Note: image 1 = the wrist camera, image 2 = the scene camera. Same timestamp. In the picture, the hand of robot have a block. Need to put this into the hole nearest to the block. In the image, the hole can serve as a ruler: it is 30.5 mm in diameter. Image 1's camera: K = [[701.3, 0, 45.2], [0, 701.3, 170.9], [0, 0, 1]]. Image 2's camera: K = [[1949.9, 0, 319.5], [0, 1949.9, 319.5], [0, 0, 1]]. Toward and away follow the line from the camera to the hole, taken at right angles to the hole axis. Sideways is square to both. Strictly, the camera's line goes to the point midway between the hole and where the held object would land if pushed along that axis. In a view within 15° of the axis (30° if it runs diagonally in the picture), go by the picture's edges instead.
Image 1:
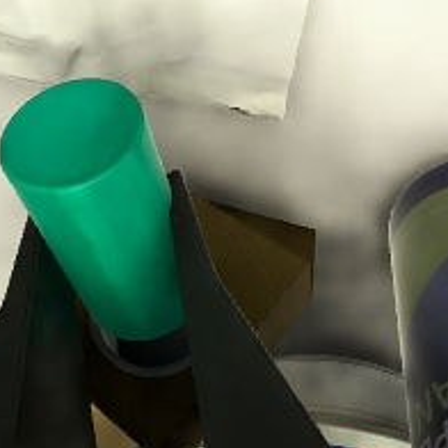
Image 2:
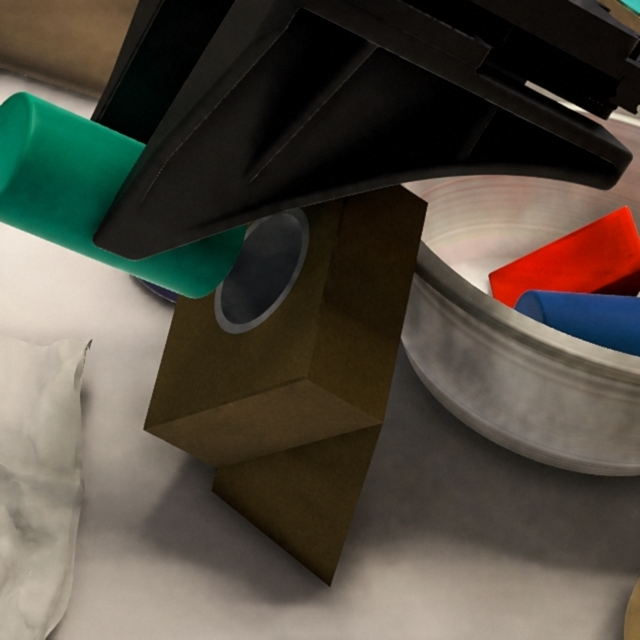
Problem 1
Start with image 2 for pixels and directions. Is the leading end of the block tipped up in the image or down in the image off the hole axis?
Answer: Up
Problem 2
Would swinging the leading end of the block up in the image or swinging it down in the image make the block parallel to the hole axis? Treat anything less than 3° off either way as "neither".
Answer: Down
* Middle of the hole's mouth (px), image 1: (153, 311)
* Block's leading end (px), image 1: (143, 288)
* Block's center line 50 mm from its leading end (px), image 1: (82, 162)
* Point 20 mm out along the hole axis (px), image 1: (136, 280)
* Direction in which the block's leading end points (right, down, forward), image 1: [0.34, 0.62, 0.70]
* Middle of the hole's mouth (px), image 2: (260, 268)
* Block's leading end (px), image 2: (214, 242)
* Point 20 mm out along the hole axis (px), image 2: (198, 231)
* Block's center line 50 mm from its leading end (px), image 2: (35, 166)
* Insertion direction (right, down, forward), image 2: [0.73, 0.43, 0.52]
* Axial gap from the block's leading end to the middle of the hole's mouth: 14.6 mm
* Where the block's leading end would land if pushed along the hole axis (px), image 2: (259, 268)
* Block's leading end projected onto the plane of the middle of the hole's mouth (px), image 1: (154, 310)
